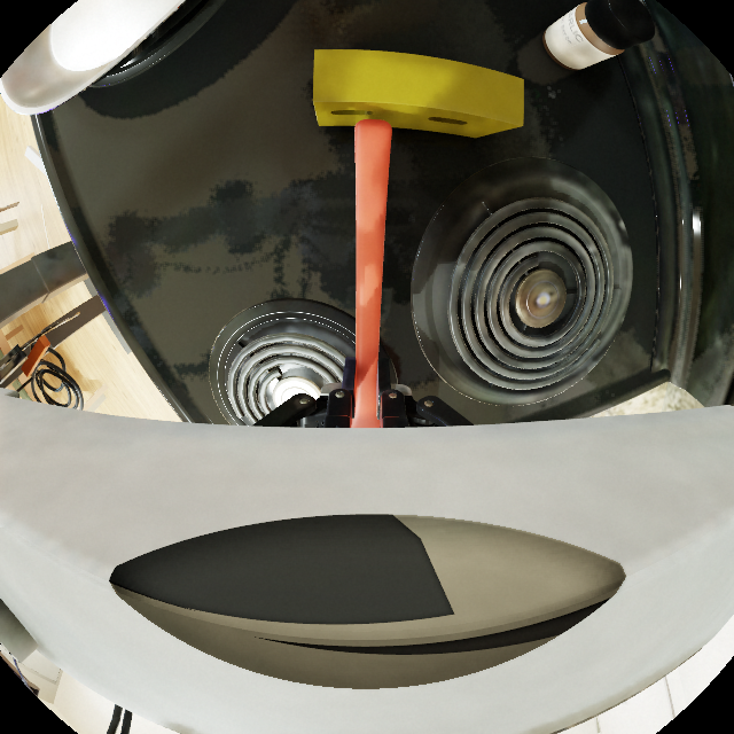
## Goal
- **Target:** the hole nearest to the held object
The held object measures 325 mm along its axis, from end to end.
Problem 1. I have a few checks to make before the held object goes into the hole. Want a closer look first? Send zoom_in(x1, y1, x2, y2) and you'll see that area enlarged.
zoom_in(270, 70, 430, 230)
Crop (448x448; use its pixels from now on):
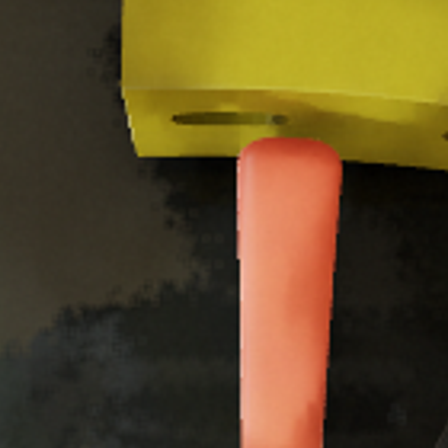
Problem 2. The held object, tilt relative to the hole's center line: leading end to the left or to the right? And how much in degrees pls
right, 1°
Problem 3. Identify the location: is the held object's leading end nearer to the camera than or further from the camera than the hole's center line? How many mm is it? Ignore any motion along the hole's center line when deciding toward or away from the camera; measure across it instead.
Can't tell exactly from this view: probably between 15.0 mm nearer and 2.0 mm nearer. A closer look or another angle would help.
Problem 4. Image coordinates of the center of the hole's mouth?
(230, 119)
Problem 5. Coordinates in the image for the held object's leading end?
(290, 140)
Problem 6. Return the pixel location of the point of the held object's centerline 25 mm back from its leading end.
(287, 257)
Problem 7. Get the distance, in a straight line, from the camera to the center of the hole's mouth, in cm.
19.6 cm
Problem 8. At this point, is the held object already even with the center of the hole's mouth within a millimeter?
no
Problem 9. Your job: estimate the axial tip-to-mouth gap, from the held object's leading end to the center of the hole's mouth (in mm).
5.6 mm
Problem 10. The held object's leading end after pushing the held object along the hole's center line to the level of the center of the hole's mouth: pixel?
(290, 114)
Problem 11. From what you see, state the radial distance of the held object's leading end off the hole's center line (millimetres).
12.7 mm
